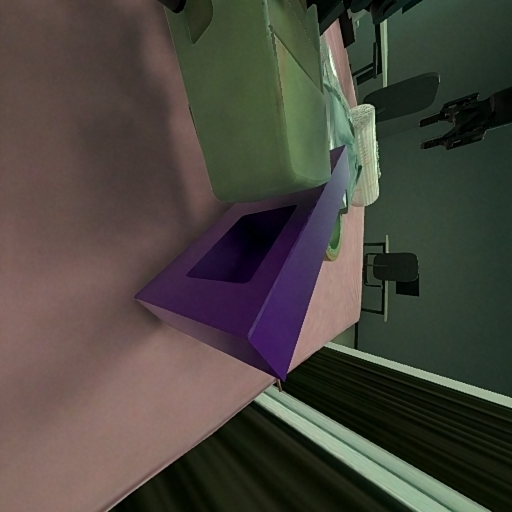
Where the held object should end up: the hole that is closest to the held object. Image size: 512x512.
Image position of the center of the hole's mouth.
(244, 238)
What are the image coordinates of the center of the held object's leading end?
(279, 195)
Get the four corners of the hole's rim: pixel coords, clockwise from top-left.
(242, 215), (298, 204), (247, 284), (183, 276)
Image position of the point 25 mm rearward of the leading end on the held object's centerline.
(269, 132)
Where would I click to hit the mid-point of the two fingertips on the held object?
(227, 17)
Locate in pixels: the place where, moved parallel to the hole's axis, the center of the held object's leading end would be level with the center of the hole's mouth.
(285, 212)
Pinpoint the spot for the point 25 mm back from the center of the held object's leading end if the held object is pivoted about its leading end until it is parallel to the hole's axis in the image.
(257, 133)
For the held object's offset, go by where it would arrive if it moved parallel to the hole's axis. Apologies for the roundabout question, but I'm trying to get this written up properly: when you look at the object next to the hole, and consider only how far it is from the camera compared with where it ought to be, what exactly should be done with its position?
Move it closer to the camera
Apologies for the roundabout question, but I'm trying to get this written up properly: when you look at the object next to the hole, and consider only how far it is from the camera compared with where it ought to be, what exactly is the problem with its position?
It's too far from the camera
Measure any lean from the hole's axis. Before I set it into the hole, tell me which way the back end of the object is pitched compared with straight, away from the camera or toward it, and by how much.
Away from the camera by 18°
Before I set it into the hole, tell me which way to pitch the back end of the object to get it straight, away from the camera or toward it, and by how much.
Toward the camera by 18°
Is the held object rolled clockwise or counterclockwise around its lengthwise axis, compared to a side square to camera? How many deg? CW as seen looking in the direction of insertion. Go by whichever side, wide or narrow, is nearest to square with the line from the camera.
28° clockwise
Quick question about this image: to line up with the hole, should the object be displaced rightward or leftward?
It should be displaced leftward.
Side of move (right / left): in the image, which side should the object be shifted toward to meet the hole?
Left
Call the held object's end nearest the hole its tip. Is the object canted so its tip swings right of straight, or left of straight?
Left
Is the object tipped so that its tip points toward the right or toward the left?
Its tip points toward the left.
